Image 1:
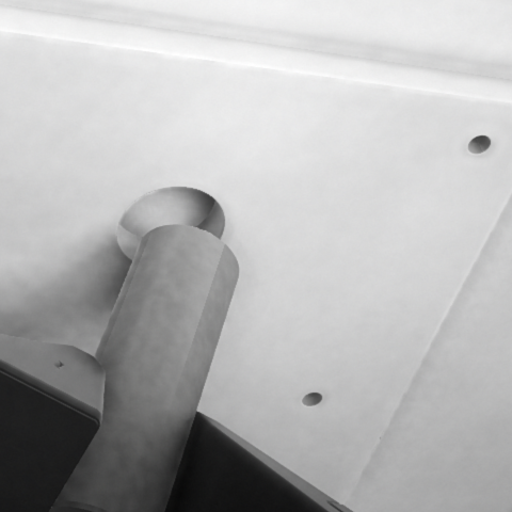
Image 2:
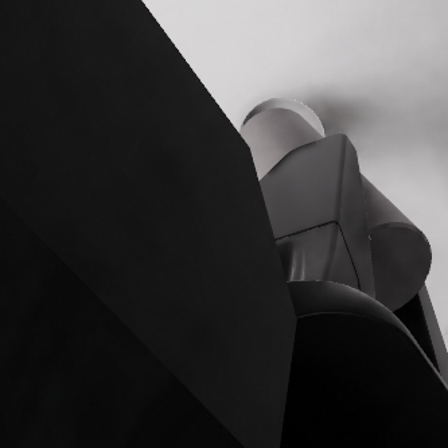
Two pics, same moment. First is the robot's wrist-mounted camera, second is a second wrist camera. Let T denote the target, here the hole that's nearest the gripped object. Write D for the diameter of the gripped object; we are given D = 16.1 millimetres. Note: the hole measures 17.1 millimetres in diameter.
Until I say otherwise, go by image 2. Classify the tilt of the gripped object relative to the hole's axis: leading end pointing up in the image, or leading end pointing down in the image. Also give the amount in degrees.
Up, 9°
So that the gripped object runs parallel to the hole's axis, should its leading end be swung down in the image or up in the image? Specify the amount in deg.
Down, 9°
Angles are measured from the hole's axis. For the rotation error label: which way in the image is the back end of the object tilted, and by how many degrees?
Right, 23°
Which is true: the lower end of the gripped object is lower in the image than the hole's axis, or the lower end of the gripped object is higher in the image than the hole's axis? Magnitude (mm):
Higher, 0.7 mm
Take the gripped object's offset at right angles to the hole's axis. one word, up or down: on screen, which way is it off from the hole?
up
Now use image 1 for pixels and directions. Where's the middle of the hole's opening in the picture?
(171, 229)
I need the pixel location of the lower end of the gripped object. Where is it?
(189, 259)
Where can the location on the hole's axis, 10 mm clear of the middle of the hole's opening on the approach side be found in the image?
(181, 273)
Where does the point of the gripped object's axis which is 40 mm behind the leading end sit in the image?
(110, 479)
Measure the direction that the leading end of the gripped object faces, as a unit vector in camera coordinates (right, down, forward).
[0.25, -0.64, 0.73]
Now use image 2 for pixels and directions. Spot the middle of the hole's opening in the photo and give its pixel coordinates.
(282, 140)
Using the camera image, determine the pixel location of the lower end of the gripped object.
(272, 145)
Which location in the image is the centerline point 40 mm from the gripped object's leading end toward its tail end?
(360, 242)
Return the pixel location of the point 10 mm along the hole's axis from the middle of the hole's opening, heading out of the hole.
(279, 153)
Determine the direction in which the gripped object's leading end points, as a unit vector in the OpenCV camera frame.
[-0.39, -0.38, 0.84]
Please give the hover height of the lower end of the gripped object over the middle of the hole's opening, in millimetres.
7.4 mm
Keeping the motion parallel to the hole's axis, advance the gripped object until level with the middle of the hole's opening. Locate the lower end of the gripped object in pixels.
(274, 136)
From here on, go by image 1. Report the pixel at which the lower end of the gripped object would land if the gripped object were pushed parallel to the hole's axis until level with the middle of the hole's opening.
(181, 227)
